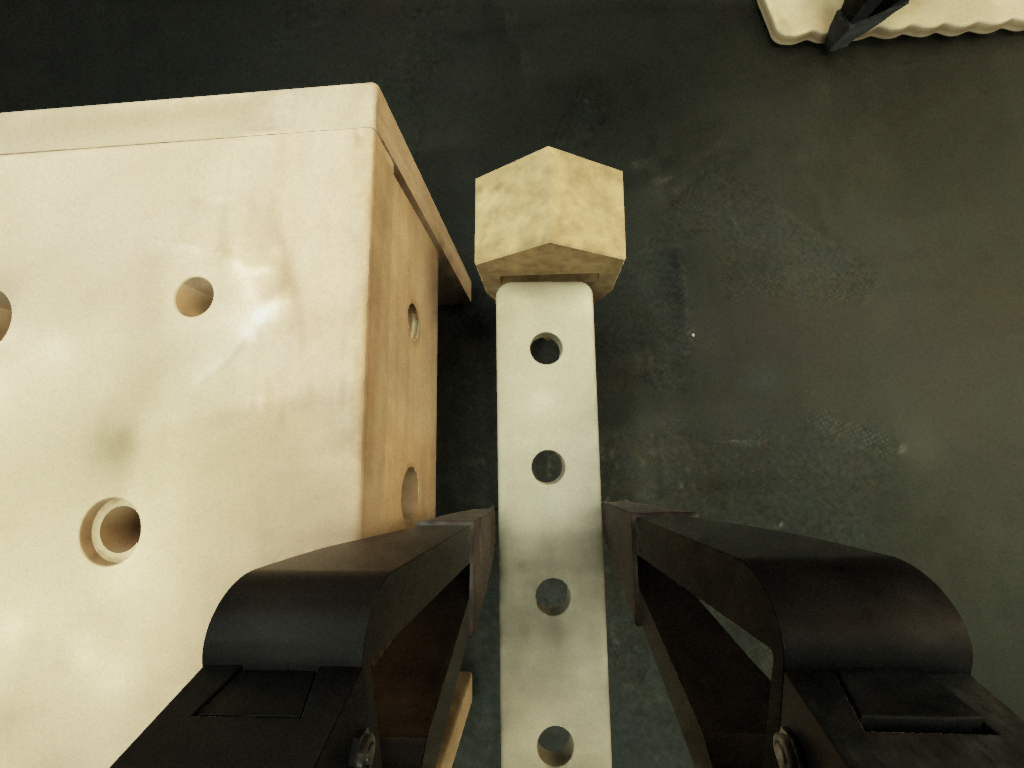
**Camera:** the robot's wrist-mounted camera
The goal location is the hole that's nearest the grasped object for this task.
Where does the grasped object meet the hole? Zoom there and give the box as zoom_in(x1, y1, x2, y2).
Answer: zoom_in(320, 190, 730, 600)
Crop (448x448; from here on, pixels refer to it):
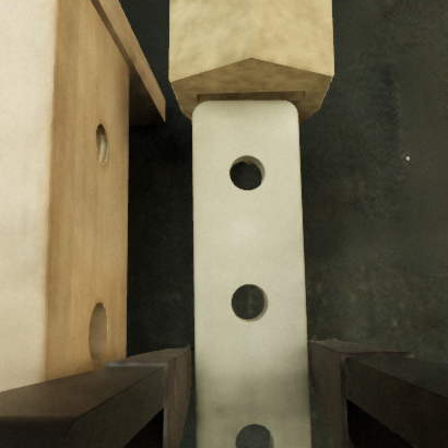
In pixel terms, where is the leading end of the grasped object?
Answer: (244, 102)
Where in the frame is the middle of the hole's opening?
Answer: (250, 97)
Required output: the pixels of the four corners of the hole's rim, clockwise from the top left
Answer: (195, 94), (306, 90), (303, 99), (198, 103)
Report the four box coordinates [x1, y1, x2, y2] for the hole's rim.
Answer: [195, 90, 306, 103]
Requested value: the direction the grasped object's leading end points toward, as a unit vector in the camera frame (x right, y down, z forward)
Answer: [-0.01, -0.99, 0.14]
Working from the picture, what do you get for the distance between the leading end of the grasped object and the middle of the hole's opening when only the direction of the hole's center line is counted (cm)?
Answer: 0.14
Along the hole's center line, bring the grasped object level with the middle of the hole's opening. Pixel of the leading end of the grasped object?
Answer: (244, 97)
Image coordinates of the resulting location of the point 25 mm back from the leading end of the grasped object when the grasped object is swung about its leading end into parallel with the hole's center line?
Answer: (245, 186)
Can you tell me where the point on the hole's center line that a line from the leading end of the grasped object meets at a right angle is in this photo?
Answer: (250, 101)
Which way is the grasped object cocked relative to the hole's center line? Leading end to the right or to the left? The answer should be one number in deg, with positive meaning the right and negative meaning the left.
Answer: -1
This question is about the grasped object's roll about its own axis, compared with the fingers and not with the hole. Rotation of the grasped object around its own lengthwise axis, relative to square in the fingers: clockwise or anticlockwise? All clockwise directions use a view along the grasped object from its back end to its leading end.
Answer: clockwise
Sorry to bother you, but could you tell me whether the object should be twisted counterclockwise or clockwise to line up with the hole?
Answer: Counterclockwise
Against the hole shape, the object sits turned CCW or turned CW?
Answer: CW
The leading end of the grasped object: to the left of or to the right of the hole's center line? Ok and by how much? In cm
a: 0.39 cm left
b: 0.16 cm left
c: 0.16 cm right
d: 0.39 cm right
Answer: b
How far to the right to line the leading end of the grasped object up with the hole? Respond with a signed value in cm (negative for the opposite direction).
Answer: 0.16
